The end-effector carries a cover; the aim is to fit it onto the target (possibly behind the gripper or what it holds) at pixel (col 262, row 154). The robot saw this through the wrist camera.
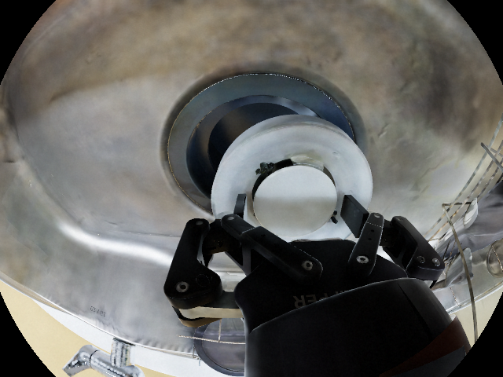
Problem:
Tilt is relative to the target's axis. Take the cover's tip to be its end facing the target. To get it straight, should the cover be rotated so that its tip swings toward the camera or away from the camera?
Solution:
Toward the camera
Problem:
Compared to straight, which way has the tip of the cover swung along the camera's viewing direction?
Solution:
Away from the camera
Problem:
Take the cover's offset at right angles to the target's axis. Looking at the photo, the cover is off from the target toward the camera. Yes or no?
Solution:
No
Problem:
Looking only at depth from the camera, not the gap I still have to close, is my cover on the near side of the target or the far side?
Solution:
It's on the far side.
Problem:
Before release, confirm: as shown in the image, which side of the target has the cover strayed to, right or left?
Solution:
Right
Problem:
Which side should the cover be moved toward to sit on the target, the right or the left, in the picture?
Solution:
left
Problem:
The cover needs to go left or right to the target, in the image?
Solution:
Left
